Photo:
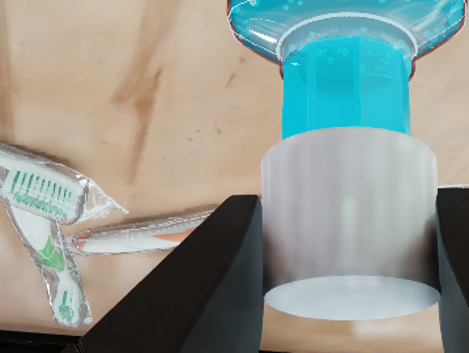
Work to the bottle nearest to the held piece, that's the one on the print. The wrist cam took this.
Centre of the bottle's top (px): (347, 154)
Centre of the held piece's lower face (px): (347, 163)
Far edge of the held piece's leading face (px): (348, 194)
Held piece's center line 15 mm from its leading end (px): (351, 274)
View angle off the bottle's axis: 65 degrees
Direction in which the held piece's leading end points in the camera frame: [0.01, -0.88, 0.47]
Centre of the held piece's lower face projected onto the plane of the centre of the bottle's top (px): (347, 146)

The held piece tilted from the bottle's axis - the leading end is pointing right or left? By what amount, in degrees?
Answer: Left, 1 degree

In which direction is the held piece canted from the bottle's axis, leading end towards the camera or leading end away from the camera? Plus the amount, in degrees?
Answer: Towards, 1 degree

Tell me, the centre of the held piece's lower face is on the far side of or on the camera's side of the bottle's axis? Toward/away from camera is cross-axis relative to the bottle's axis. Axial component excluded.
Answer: Camera's side
